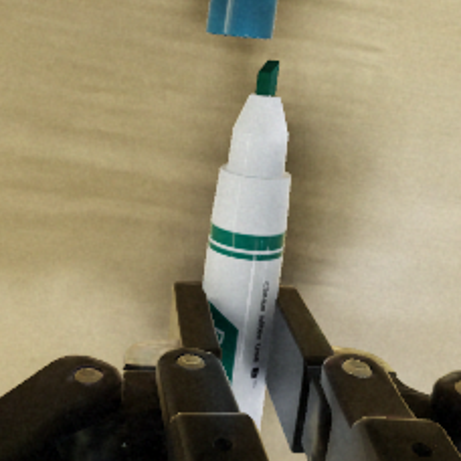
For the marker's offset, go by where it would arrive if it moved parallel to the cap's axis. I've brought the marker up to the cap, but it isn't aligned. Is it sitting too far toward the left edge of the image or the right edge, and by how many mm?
The right edge, 7.7 mm

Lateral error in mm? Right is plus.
7.7 mm

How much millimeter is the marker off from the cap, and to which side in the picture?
7.7 mm to the right
